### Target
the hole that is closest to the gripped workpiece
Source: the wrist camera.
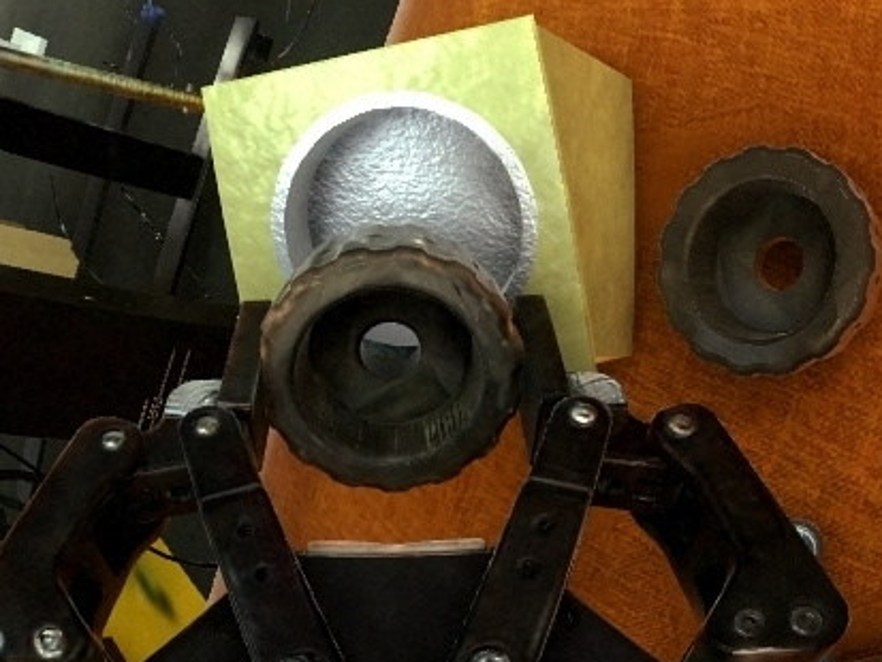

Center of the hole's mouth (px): (398, 229)
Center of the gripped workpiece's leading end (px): (391, 336)
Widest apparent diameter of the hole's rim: 243 px
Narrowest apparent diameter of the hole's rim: 233 px
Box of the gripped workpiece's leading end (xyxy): [274, 223, 507, 440]
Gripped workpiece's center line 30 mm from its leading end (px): (388, 379)
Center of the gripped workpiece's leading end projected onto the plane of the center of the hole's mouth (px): (399, 327)
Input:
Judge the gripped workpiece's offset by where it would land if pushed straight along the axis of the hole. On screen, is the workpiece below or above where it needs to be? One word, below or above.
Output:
below
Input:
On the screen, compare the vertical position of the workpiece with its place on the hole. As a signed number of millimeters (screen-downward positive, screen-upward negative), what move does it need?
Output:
-26.8 mm
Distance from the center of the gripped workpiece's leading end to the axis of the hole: 26.8 mm
